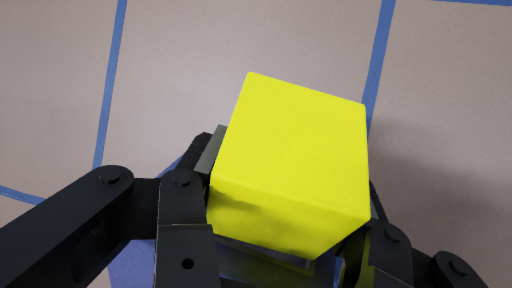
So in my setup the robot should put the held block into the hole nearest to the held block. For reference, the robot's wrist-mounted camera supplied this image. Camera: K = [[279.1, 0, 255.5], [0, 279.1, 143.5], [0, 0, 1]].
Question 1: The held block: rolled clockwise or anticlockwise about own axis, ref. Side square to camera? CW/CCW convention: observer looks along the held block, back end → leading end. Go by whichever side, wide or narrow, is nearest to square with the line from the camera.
anticlockwise
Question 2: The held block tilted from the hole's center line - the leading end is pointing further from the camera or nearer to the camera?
further
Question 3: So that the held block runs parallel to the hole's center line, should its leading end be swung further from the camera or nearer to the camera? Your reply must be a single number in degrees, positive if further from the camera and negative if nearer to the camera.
-23.3
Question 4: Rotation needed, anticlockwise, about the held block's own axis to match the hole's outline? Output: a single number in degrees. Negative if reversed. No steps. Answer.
-10.6
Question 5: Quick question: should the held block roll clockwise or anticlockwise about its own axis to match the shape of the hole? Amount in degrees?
10.6° clockwise
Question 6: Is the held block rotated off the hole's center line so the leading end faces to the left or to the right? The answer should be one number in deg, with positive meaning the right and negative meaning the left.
-8.0
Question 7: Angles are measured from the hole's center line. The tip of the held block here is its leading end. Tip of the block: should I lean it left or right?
Right.
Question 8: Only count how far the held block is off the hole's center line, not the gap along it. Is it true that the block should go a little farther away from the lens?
Yes
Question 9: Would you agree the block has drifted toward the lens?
Yes
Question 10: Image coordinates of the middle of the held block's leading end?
(269, 195)
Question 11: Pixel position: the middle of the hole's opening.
(265, 208)
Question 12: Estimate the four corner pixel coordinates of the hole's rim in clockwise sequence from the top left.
(237, 166), (324, 192), (308, 270), (191, 227)
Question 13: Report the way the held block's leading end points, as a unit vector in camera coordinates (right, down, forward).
[-0.18, 0.58, 0.79]
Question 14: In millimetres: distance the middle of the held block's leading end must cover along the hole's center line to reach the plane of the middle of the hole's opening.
13.2 mm
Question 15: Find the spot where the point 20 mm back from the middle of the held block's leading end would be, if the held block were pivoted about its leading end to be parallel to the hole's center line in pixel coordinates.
(275, 160)
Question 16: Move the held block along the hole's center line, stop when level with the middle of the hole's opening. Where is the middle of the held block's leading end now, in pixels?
(265, 215)
